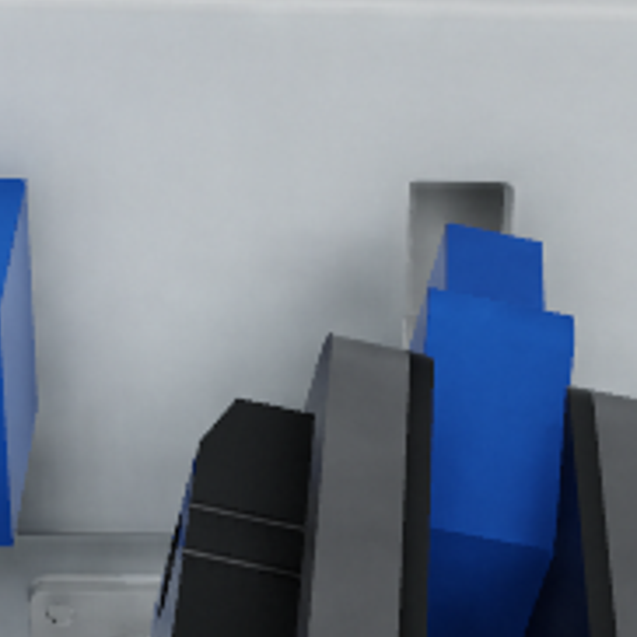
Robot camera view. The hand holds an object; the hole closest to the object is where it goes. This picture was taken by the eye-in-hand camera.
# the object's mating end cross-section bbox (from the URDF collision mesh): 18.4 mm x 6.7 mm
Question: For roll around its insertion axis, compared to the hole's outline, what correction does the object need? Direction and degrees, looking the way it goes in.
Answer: Counterclockwise 13°
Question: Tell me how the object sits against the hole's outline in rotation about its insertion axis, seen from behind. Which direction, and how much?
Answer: Clockwise, 13 degrees
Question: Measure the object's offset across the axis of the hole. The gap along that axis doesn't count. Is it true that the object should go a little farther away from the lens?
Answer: Yes
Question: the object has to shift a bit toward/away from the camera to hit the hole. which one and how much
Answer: away, 5.0 mm
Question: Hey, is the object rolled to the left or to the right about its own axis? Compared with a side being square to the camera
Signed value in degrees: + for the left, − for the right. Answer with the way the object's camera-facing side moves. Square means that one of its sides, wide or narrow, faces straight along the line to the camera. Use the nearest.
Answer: -14
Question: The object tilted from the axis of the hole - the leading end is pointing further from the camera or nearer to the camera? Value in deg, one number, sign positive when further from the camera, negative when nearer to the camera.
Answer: -1
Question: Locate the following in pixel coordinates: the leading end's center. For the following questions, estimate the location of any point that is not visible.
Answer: x=461, y=336
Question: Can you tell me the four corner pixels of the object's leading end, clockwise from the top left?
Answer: x=446, y=222, x=542, y=241, x=476, y=443, x=384, y=426
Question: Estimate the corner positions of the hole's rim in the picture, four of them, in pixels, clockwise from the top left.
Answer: x=408, y=184, x=511, y=184, x=505, y=394, x=407, y=393
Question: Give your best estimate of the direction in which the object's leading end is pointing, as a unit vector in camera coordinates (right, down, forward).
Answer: [0.02, -0.54, 0.84]
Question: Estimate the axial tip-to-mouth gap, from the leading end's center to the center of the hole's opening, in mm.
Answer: 11.9 mm
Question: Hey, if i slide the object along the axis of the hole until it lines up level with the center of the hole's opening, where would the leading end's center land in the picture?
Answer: x=459, y=236
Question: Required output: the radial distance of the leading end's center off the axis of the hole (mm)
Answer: 5.0 mm
